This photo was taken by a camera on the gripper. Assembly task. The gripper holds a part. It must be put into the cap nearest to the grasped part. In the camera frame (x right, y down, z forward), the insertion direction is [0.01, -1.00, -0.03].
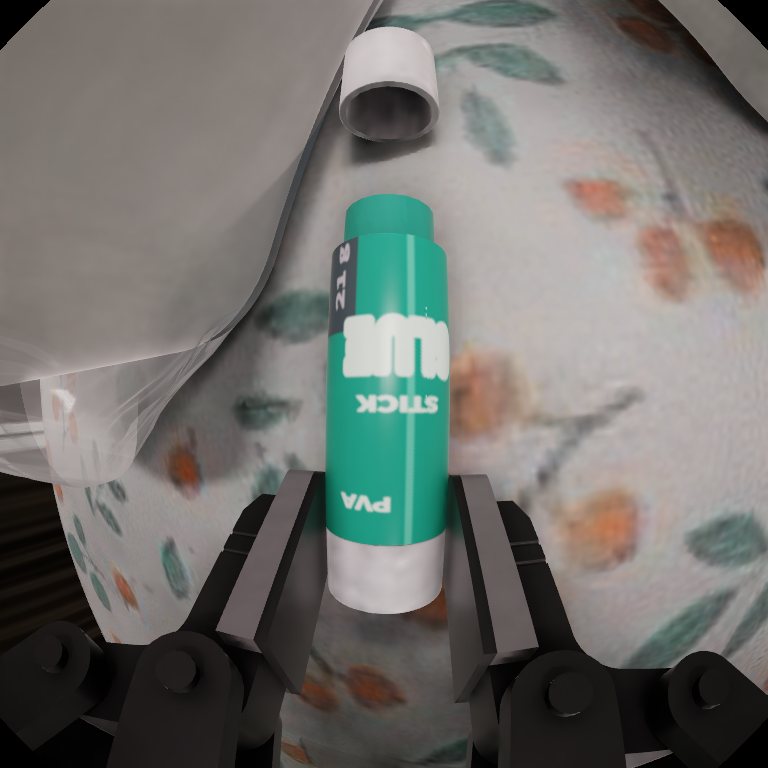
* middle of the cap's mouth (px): x=389, y=114
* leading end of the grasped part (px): x=389, y=217
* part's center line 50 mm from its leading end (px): x=386, y=452
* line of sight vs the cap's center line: 48°
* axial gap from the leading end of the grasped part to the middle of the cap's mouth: 28.3 mm
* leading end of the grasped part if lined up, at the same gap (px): x=388, y=211
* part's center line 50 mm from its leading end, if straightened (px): x=387, y=448
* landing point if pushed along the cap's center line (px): x=389, y=122
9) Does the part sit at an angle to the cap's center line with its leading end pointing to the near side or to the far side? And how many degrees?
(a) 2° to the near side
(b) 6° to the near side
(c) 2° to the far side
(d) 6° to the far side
d
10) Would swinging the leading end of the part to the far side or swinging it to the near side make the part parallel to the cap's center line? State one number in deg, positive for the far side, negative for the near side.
-6
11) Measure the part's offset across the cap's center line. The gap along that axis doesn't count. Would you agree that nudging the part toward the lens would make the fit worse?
No
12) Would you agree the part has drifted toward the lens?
No
